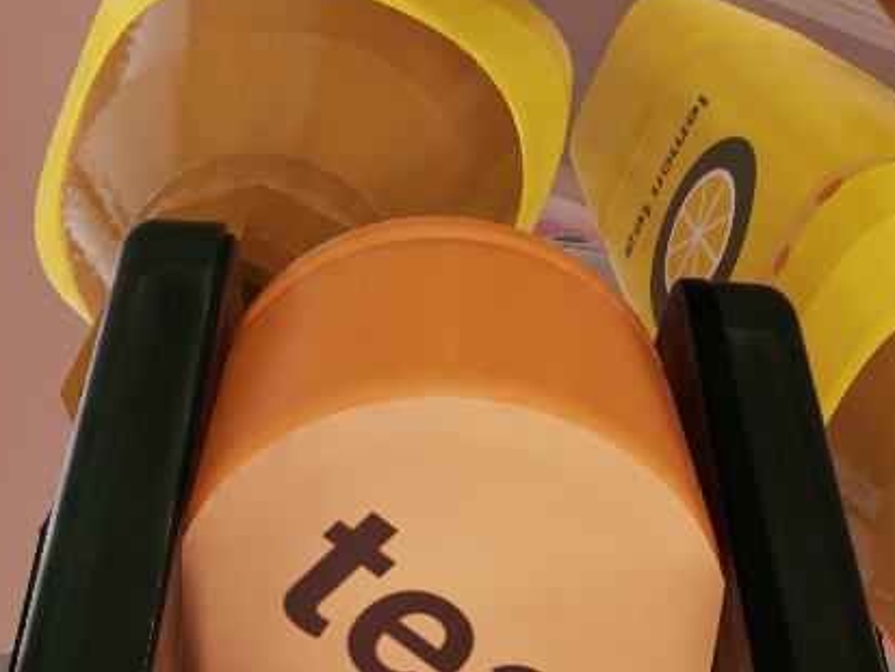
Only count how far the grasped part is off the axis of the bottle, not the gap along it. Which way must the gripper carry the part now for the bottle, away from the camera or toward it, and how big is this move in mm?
Away from the camera, 7 mm.

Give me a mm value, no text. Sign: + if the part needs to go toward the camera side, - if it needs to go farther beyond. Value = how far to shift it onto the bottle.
-7

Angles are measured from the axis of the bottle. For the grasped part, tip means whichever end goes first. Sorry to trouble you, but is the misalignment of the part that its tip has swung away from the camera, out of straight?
No

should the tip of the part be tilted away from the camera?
yes

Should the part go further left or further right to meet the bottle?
left
